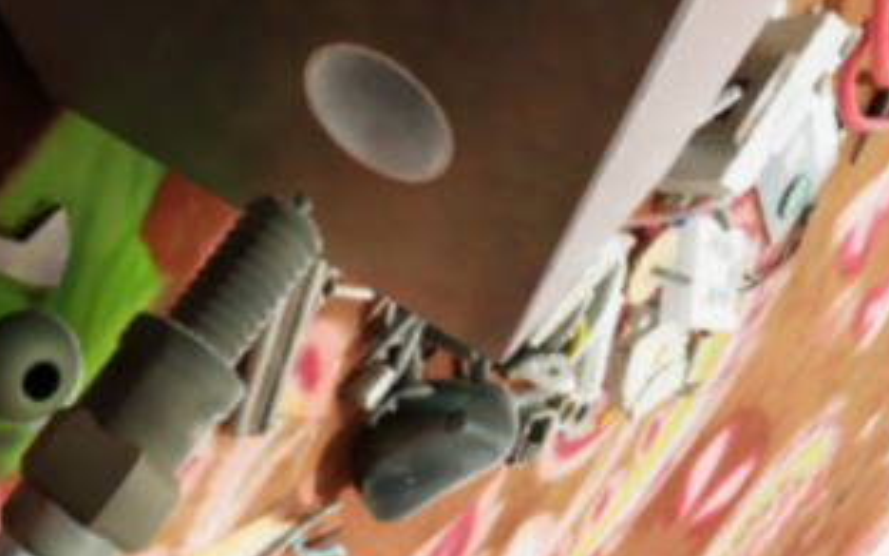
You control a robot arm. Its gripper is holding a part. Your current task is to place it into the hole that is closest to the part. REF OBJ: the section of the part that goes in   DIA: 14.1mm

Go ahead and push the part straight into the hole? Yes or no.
No. Tilt the part's tail end 3.1° left and 3.0° to the far side, pivoting on its leading end. Shift the part 5.5 mm to the near side. Then slide it straight in.
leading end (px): [305, 199]
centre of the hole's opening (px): [374, 117]
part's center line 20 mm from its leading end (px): [192, 351]
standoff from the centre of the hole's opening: 7.9 mm
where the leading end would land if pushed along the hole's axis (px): [354, 139]
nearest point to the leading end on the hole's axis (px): [321, 181]
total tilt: 4.3°
